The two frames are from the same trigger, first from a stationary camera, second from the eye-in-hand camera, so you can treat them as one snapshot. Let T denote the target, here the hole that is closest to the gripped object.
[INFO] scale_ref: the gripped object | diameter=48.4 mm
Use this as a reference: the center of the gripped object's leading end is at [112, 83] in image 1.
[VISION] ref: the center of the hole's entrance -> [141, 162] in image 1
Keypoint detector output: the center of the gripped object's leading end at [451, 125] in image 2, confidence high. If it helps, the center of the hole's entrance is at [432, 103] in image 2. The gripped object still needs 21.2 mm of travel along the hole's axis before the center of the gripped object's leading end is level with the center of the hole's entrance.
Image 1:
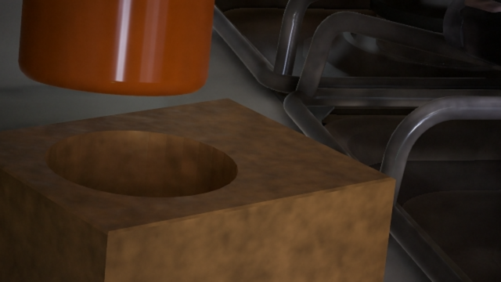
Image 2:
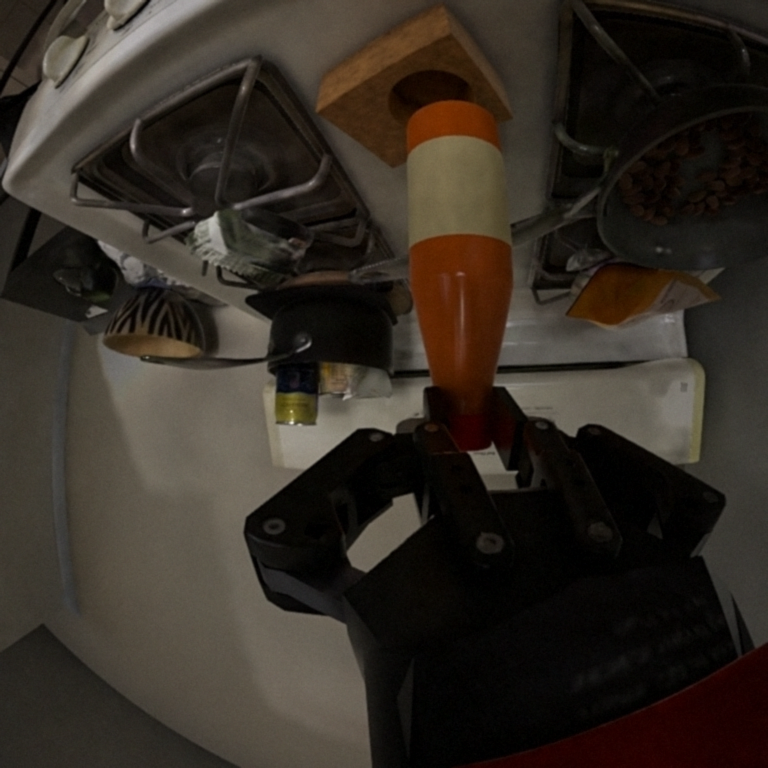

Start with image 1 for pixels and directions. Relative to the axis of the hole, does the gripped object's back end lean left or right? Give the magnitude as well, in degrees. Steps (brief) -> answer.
Leading end at [112, 83]
20 mm back along its center line: [118, 4]
If it were straight, that would be at [117, 7]
The difference has a component of 0.5 px right
At about 4.0 px/mm, that's 0.5 / 4.0 = 0.1 mm
Its back end leans asin(0.1 / 20) = 0° that way
=> 0°
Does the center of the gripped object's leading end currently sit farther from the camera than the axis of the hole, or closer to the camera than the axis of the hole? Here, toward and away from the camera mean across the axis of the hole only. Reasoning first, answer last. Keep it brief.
Image 1: leading end at [112, 83], hole at [141, 162]
Image 2: leading end at [451, 125], hole at [432, 103]
Let g be the gap along the axis, d the offset away from image 1's camera, and s the offset to the right in image 1
s ≈ -9.0 mm
In image 1 it looks 19.3 mm out along the axis: 0.94 g + 0.34 d = 19.3
In image 2 it looks 12.9 mm out along the axis: 0.64 g + 0.77 d - 0.09 s = 12.9
Solving: g = 21.2 mm, d = -2.0 mm
=> closer
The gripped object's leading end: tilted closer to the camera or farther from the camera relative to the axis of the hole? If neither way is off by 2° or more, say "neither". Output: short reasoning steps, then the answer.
Leading end at [112, 83]
20 mm back along its center line: [118, 4]
If it were straight, that would be at [117, 7]
The difference has a component of 3.5 px farther from the camera
At about 1.04 px/mm, that's 3.5 / 1.04 = 3.4 mm
Its back end leans asin(3.4 / 20) = 10° that way, so its leading end points closer to the camera
=> closer
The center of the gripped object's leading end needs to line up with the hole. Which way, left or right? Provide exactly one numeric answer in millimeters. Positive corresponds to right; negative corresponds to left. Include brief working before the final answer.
Leading end at [112, 83], hole at [141, 162]
Gap along the axis ≈ 21.2 mm
Pushed straight in, it lands at [106, 162]
Its miss has a component of 35.2 px left
Scale that way ≈ 3.9 px/mm
Offset = 35.2 / 3.9 = 9.0 mm
=> +9.0
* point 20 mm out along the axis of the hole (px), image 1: [147, 88]
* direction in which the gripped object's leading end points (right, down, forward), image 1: [-0.09, 0.98, 0.16]
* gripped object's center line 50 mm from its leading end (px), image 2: [458, 204]
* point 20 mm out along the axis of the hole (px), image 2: [434, 125]
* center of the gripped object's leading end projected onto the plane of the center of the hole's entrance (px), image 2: [448, 101]
